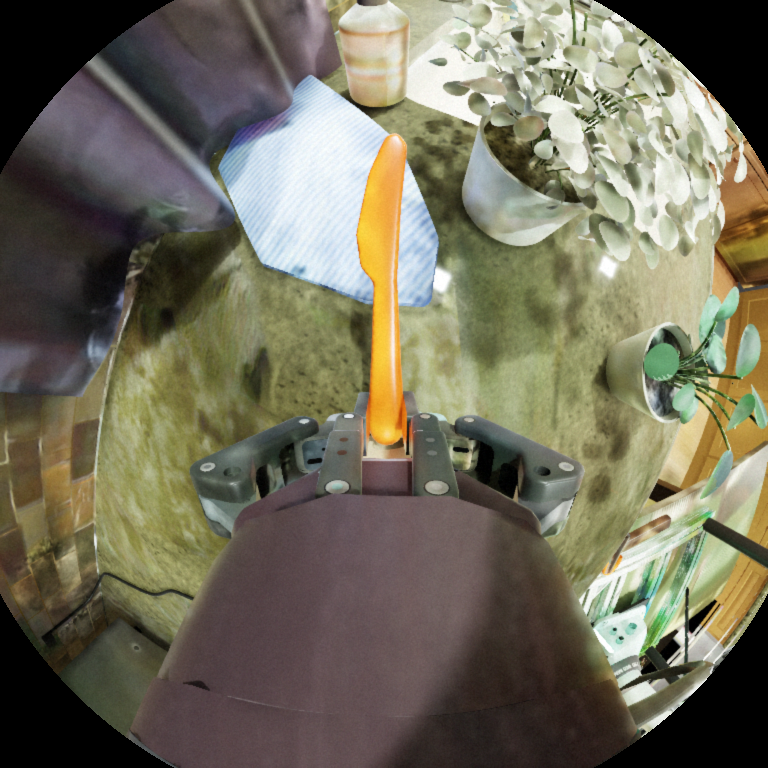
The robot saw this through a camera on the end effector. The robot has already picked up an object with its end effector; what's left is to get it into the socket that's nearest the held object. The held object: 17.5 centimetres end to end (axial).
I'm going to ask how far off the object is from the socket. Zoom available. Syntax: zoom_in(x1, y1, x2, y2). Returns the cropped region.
zoom_in(280, 290, 460, 470)
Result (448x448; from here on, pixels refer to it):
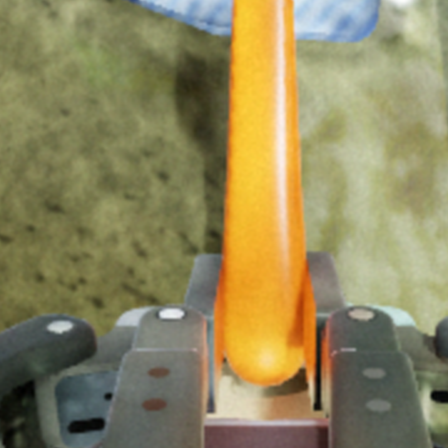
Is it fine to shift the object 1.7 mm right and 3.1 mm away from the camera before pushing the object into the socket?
Not yet. Tilt the object's rear end 5° left and 2° away from the camera, pivoting on its leading end. Then make that move, and slide it straight in.
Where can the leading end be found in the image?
(266, 383)
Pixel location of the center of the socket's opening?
(273, 382)
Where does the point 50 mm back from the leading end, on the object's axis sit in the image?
(259, 191)
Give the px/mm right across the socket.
4.0
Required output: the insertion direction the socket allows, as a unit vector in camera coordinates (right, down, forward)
[0.12, 0.92, 0.36]
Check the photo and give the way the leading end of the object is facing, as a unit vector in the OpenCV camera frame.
[0.03, 0.92, 0.40]
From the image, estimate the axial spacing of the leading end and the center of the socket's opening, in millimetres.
1.9 mm
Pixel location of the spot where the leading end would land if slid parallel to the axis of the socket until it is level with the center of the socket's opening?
(267, 389)
